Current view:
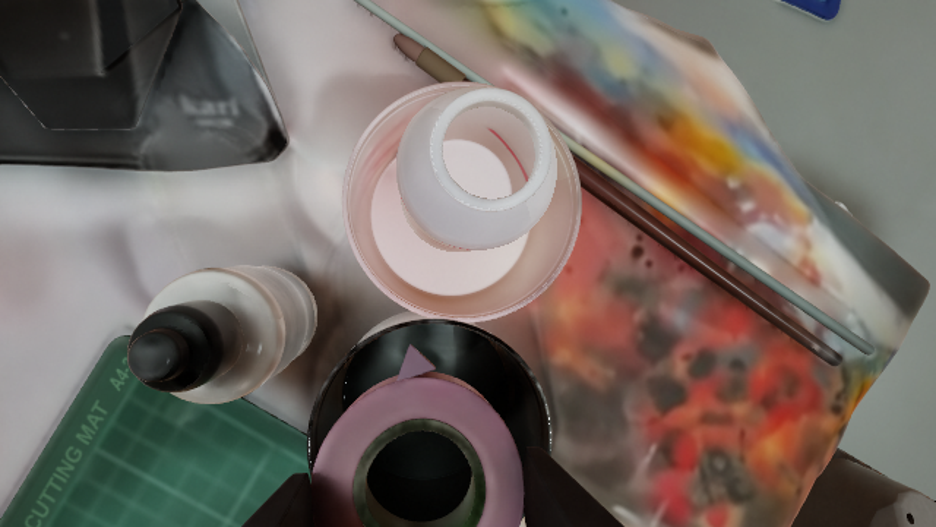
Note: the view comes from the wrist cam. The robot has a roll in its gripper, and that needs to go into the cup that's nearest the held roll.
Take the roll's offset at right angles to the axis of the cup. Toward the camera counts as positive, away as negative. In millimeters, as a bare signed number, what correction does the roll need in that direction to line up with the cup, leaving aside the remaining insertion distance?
-1.7
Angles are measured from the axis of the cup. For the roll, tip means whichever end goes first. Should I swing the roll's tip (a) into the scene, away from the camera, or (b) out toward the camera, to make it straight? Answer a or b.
b
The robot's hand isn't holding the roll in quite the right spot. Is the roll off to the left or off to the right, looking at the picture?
It's off to the left.
